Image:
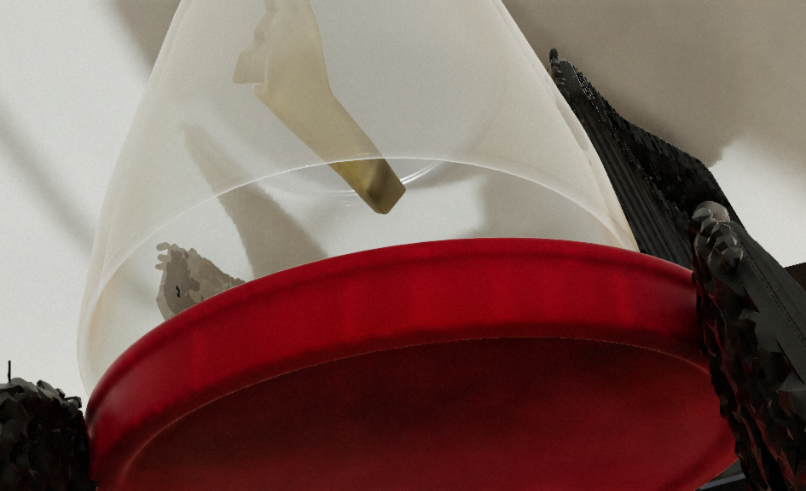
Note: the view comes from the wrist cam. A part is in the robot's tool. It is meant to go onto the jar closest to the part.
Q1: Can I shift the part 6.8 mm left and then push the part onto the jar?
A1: Not yet. Swing the part's back end 9° towards the camera, pivoting on its leading end. Then make that move, and guide it straight on.
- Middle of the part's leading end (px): (425, 423)
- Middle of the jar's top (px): (374, 372)
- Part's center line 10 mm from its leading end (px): (433, 486)
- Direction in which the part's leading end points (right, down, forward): [-0.12, -0.81, 0.57]
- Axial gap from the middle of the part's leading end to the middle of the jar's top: 10.1 mm
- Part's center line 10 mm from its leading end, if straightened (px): (433, 481)
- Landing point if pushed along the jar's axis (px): (417, 370)
